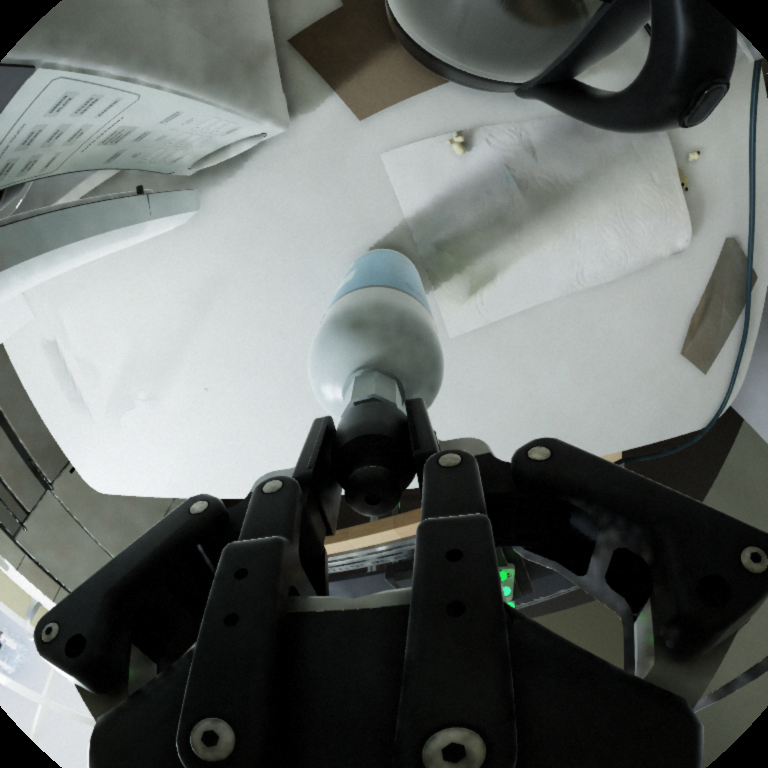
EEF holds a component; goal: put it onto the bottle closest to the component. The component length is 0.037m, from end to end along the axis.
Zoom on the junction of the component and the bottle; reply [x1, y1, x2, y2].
[280, 360, 480, 560]
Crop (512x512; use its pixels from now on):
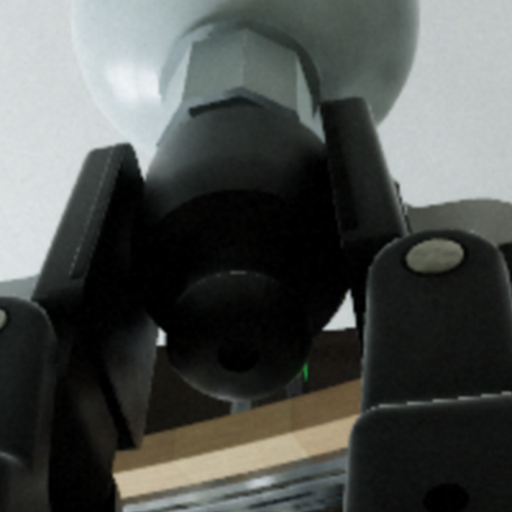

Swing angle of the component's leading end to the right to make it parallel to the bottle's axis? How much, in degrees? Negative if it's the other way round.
+1

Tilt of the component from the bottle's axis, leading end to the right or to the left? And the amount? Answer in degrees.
1° left

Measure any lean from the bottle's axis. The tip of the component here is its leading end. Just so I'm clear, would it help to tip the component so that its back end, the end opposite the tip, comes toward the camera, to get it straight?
No

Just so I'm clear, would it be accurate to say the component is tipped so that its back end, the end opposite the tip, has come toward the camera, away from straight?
Yes

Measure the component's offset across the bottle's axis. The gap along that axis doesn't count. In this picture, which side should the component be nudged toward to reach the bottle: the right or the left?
It should be nudged toward the left.

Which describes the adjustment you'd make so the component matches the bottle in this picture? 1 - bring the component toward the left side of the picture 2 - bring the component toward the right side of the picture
1

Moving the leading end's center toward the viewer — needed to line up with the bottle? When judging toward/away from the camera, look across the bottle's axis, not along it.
yes

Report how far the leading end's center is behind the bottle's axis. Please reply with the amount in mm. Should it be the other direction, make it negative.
+3

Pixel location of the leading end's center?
(243, 193)

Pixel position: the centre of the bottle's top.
(234, 152)

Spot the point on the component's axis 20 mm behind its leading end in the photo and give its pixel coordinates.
(241, 270)

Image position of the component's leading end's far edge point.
(237, 276)

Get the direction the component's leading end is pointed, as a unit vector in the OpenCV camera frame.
[-0.01, -0.32, 0.95]

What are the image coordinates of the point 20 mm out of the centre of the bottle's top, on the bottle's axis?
(227, 248)

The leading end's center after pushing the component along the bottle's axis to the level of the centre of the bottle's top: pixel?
(245, 168)
